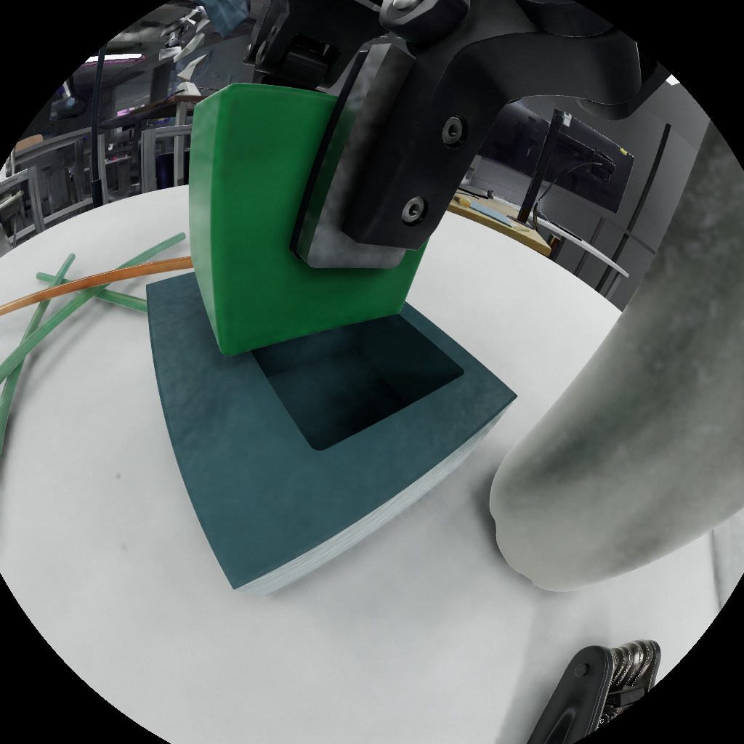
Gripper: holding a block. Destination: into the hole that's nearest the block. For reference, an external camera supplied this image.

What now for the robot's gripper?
Tilt the block's back end 3° to the left and 3° away from the viewer, pivoting on its lower end. Move the block 20 mm to the right and 13 mm toward the viewer. Then guide it straight in.
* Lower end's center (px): [286, 282]
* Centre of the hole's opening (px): [348, 344]
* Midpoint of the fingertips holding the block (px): [284, 226]
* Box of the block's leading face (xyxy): [191, 242, 401, 361]
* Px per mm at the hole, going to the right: 3.5
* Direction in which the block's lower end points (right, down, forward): [-0.25, 0.67, 0.70]
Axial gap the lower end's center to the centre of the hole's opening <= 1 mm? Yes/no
No
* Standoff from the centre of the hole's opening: 10 mm
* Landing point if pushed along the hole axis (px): [285, 311]
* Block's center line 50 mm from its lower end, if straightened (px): [307, 103]
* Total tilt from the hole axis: 4°
